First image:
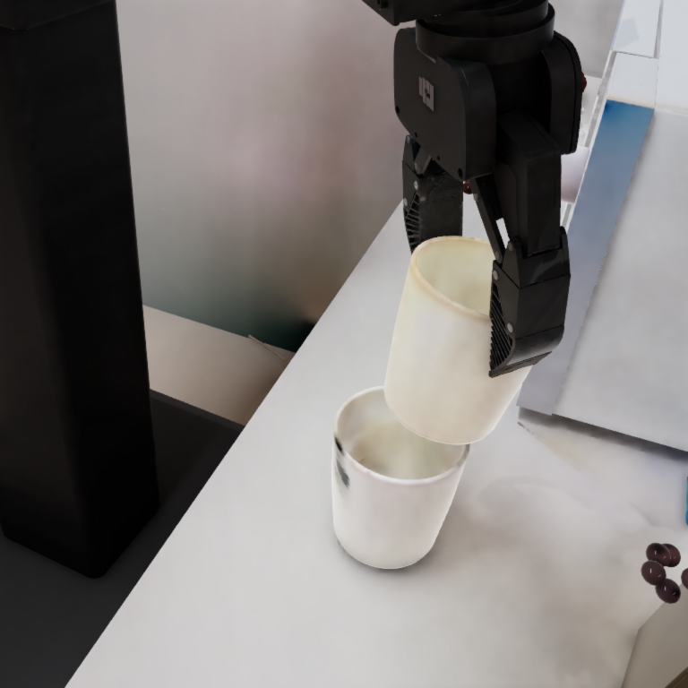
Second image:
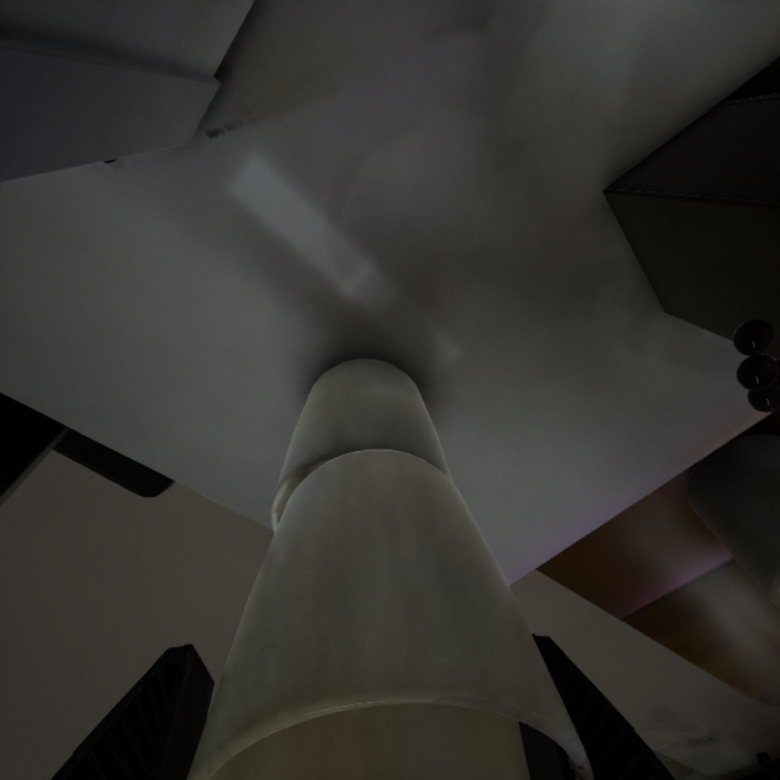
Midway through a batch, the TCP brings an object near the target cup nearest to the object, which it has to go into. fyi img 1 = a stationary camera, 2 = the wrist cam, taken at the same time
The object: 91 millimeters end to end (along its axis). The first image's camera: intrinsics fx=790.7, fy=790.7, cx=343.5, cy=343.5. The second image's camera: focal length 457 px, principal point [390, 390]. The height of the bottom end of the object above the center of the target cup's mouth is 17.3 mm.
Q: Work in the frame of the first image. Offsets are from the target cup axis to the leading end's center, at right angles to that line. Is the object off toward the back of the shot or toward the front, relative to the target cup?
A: Toward the back

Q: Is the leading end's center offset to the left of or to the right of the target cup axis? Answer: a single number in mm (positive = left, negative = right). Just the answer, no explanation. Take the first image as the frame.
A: -18.2

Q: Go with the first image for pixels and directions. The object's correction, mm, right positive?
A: -18.2 mm

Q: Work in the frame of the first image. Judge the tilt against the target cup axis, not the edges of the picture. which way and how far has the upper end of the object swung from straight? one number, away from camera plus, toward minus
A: +4°

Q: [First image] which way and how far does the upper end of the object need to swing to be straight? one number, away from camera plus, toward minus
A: -4°
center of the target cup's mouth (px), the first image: [402, 430]
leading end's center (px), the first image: [438, 406]
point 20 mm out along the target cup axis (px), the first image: [406, 405]
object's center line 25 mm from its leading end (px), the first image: [451, 373]
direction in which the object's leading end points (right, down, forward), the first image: [-0.21, 0.79, 0.58]
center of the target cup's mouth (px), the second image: [366, 522]
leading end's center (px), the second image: [375, 521]
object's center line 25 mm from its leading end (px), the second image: [378, 572]
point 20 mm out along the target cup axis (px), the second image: [366, 561]
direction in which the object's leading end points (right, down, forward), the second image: [-0.07, -0.40, 0.91]
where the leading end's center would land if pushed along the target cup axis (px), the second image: [374, 489]
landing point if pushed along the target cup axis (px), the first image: [434, 428]
